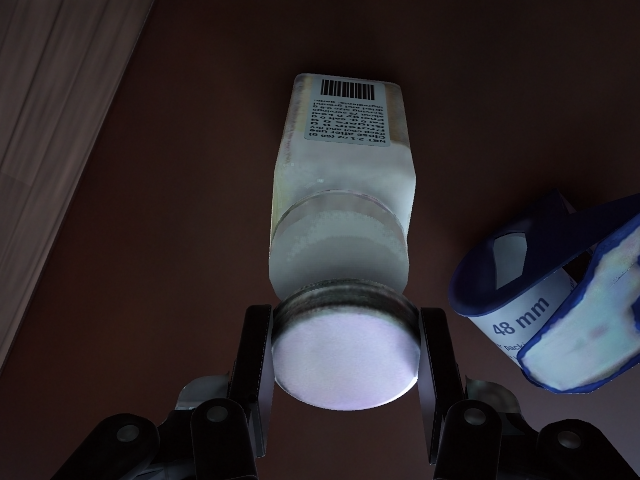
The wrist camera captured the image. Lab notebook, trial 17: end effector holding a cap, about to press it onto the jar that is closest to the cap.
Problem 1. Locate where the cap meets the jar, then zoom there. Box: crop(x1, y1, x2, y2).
crop(130, 120, 490, 480)
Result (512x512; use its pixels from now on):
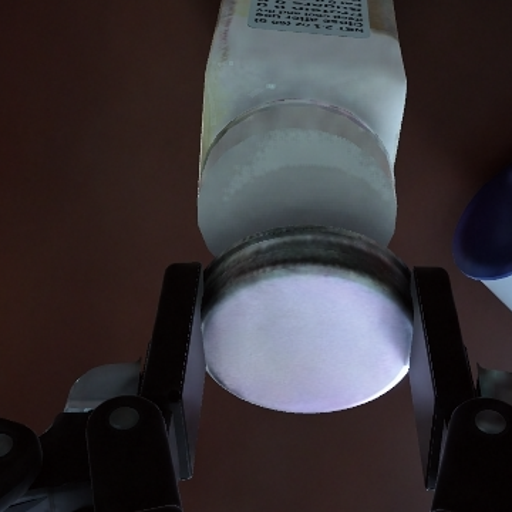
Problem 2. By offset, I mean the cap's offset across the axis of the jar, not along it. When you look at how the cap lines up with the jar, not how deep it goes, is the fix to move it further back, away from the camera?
No
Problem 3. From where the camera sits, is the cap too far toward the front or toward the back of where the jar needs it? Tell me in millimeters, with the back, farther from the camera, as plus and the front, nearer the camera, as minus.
+18.3 mm
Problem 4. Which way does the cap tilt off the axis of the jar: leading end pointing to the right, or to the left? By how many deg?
0°
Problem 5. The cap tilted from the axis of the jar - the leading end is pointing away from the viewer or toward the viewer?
Toward
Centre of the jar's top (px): [296, 215]
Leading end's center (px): [307, 305]
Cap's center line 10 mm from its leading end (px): [306, 344]
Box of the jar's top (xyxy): [197, 127, 397, 294]
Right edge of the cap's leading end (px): [420, 307]
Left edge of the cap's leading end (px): [194, 303]
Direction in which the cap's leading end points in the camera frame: [0.03, -0.64, 0.77]
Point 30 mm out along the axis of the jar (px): [293, 315]
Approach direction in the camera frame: [0.04, -0.52, 0.85]
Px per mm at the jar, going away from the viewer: 4.3
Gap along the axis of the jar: 4.7 mm
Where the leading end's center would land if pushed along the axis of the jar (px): [307, 290]
